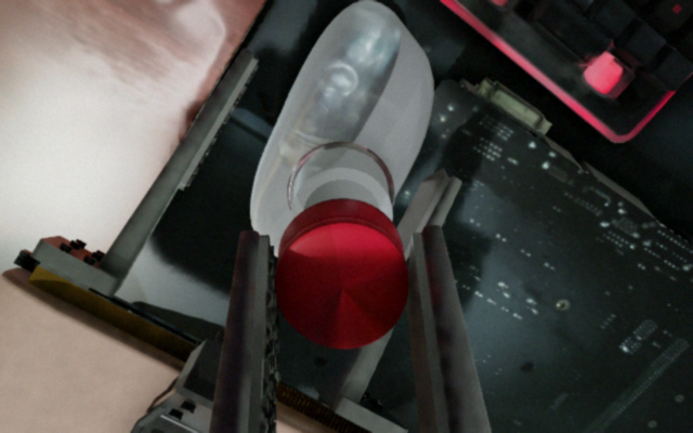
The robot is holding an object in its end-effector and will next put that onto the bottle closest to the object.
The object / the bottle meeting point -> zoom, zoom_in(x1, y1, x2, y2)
zoom_in(180, 120, 440, 380)
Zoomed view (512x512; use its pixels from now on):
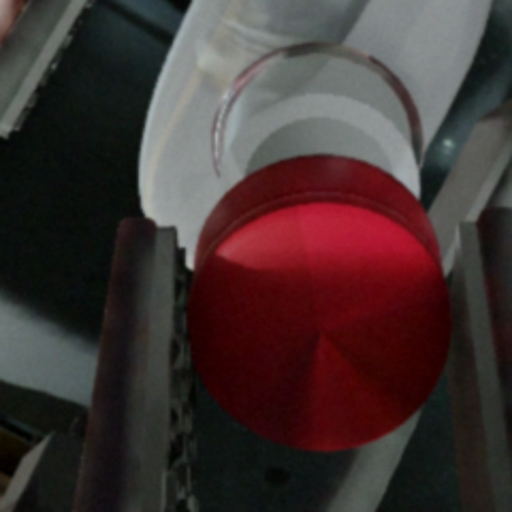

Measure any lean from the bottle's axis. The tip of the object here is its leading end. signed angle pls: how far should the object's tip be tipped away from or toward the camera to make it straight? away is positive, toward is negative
-3°

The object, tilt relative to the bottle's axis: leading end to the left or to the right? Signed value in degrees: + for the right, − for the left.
0

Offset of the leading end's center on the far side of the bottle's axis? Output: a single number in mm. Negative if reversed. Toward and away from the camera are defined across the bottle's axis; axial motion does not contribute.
8.3

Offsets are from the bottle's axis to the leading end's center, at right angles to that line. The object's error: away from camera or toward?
Away from the camera.

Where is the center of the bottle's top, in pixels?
[319, 190]

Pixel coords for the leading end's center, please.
[319, 274]

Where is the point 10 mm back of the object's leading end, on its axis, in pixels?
[320, 305]

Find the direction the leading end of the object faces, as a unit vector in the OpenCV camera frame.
[-0.02, -0.30, 0.95]

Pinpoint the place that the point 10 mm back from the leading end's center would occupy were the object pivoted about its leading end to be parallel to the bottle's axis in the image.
[320, 309]

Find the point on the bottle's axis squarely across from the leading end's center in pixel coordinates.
[320, 210]

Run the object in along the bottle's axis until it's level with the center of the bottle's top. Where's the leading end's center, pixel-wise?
[318, 252]

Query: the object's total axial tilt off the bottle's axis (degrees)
3
